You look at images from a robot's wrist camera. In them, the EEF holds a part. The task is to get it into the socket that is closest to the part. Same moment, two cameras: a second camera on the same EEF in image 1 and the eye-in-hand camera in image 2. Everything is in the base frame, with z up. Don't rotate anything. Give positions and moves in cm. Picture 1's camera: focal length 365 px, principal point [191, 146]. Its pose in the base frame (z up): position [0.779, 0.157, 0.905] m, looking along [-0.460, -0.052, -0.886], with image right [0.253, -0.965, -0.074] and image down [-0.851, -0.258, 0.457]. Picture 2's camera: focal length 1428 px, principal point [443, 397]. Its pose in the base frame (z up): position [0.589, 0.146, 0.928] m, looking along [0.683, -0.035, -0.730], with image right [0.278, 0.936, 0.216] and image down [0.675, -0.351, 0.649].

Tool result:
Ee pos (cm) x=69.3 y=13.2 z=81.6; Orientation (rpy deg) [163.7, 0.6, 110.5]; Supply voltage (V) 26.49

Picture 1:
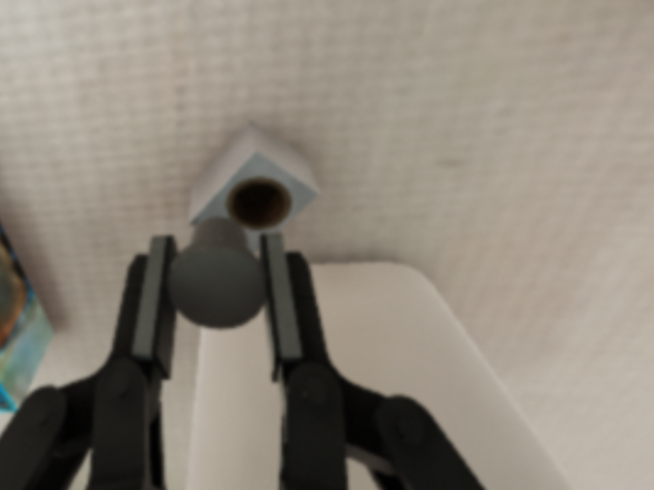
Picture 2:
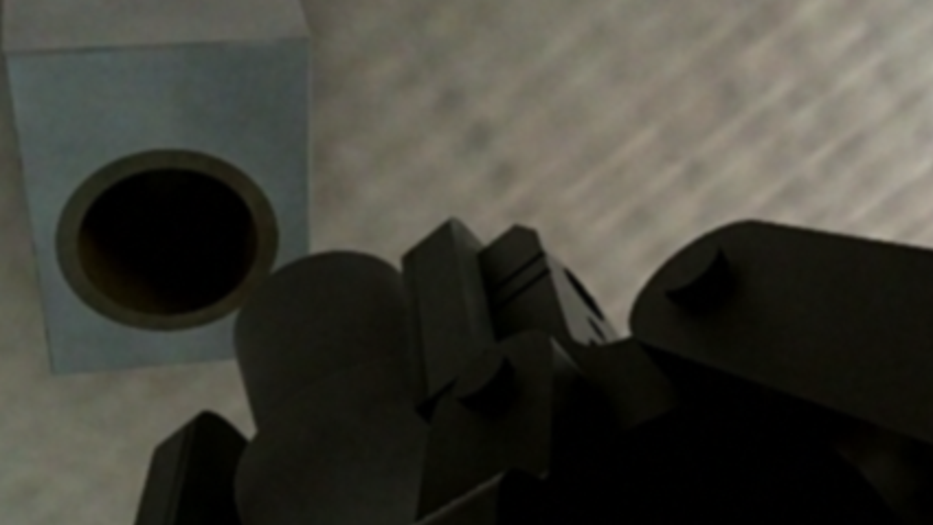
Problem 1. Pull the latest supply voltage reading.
26.49 V
